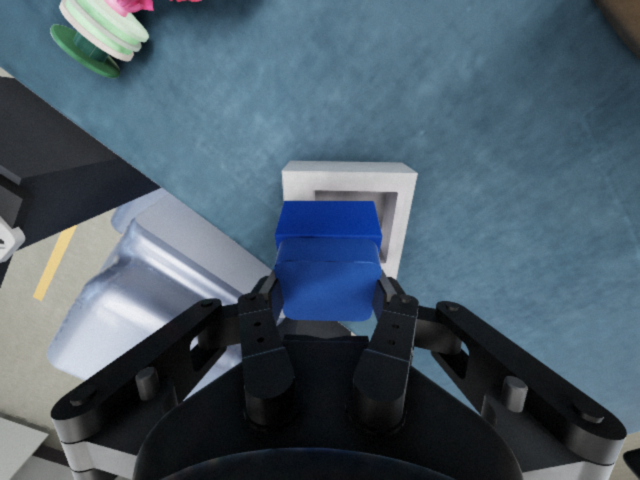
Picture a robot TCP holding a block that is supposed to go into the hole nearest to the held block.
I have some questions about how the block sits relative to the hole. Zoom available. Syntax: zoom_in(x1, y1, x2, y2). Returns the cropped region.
zoom_in(240, 100, 510, 370)
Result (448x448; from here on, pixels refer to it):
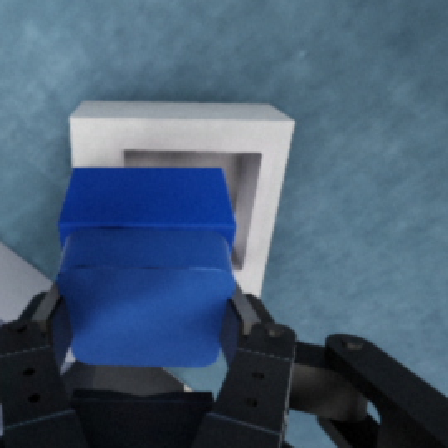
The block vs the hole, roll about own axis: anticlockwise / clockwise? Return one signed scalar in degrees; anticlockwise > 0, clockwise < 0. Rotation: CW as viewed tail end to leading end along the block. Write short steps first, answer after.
Across its leading end, its midline runs from x=80, y=223 to x=214, y=225
Matched to the hole, that would run from x=80, y=222 to x=214, y=226
So it's rolled about 1° anticlockwise
Final answer: +1
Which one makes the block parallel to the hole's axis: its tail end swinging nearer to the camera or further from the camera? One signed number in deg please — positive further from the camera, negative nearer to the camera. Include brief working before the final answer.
If it were straight, the block would be seen about 27° from end-on
It's seen about 40° from end-on
Its tail end leans 40 - 27 = 13° further from the camera, so its leading end points nearer to the camera
Final answer: -13
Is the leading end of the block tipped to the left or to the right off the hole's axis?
Right
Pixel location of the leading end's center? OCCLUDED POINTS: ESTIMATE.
x=146, y=224
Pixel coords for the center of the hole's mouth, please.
x=185, y=215
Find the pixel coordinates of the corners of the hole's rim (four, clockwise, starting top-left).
x=120, y=149, x=262, y=152, x=242, y=271, x=121, y=267
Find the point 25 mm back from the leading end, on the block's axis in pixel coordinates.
x=146, y=261
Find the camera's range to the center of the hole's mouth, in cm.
19.9 cm
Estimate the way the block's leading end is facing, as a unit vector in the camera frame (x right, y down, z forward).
[0.04, -0.66, 0.75]
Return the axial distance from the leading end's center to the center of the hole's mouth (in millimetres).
11.6
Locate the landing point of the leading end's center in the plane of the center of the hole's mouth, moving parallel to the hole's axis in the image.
x=146, y=214
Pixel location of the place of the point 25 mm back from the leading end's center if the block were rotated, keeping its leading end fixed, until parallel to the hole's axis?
x=146, y=251
